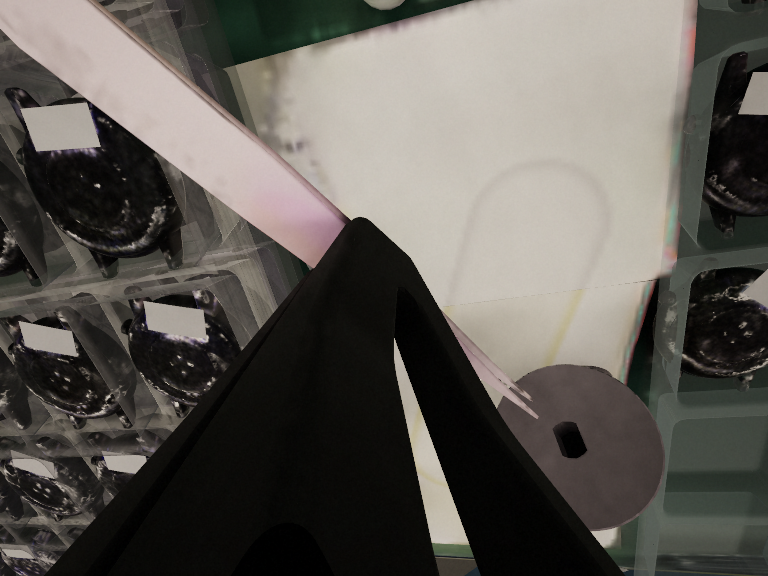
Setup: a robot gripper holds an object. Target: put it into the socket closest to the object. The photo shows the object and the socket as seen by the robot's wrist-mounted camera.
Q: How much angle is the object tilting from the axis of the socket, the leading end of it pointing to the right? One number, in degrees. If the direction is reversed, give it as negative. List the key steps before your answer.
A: Leading end at (534, 408)
50 mm back along its center line: (414, 312)
If it were straight, that would be at (478, 346)
The difference has a component of 65.6 px to the left
At about 5.17 px/mm, that's 65.6 / 5.17 = 12.7 mm
Its rear end leans asin(12.7 / 50) = 15° that way, so its leading end points to the right
Final answer: +15
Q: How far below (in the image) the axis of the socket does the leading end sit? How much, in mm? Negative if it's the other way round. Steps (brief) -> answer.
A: Leading end at (534, 408), socket at (569, 439)
Gap along the axis ≈ 16.3 mm
Pushed straight in, it lands at (544, 419)
Its miss has a component of 22.0 px toward the top of the picture
Scale that way ≈ 3.68 px/mm
Offset = 22.0 / 3.68 = 6.0 mm
Final answer: -6.0
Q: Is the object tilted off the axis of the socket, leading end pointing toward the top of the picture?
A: No
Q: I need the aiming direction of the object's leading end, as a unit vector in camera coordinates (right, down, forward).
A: [0.68, 0.54, 0.50]
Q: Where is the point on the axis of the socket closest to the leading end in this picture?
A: (561, 430)
